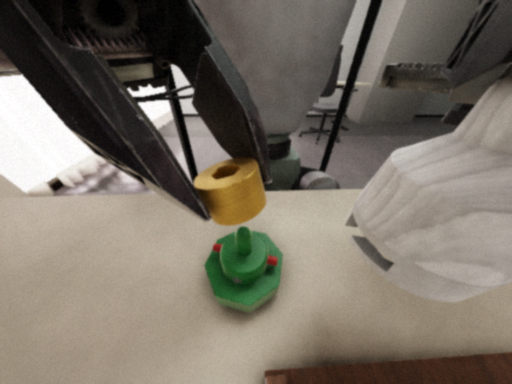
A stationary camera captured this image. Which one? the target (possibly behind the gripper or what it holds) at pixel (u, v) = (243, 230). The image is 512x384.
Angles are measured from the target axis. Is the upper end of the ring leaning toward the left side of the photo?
Yes
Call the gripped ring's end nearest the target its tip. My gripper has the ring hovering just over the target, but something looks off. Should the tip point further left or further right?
Further left.
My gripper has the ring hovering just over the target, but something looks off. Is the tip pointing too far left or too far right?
Too far right.
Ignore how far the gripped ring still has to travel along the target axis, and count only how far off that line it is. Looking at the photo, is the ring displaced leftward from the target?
Yes
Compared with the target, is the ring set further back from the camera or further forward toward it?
Further back
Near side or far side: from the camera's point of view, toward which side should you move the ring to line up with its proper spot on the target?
Near side
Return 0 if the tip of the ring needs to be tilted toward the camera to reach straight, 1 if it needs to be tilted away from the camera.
1
